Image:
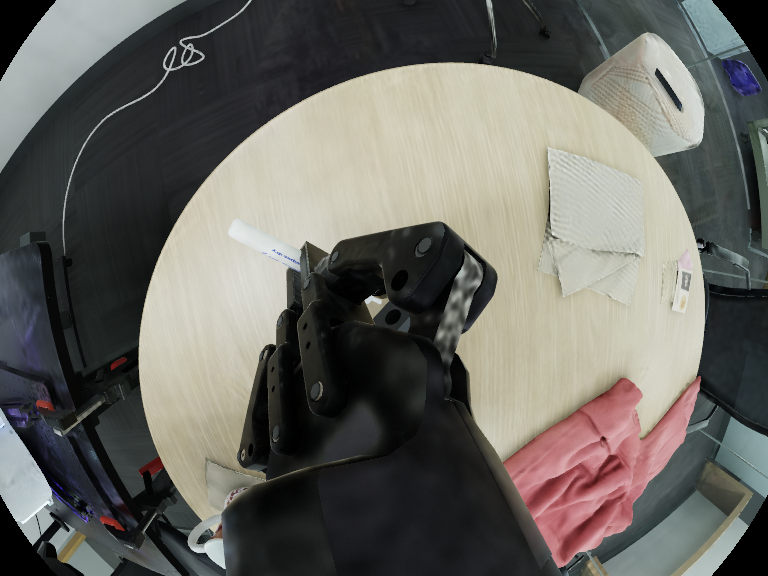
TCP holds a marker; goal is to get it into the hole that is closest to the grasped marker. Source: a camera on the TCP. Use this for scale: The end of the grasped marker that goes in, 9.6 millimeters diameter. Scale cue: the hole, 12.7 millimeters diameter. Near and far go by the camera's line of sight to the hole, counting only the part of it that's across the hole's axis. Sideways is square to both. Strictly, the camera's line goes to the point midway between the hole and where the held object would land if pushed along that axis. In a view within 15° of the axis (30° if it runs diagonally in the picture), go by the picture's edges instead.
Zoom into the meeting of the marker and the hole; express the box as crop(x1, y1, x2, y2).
crop(350, 260, 450, 360)
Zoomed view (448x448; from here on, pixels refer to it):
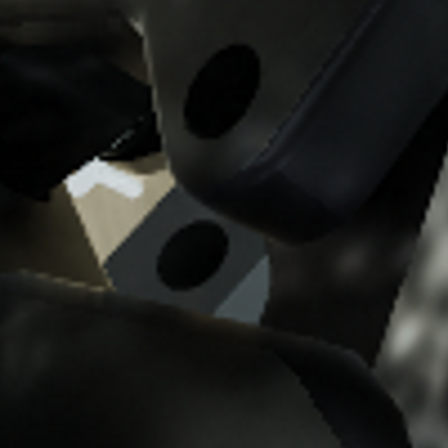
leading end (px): [139, 191]
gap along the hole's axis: 20.2 mm
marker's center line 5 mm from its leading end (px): [114, 178]
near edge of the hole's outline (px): [212, 276]
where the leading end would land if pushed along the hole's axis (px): [207, 263]

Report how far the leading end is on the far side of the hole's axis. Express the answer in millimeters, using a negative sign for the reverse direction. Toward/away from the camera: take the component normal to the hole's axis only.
-3.7
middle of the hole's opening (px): [192, 255]
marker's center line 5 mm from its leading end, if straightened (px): [121, 172]

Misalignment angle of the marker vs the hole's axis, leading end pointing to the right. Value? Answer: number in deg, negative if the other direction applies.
16.1

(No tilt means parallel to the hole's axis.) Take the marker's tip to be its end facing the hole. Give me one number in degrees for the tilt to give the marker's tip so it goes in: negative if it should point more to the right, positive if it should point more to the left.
+16.1°
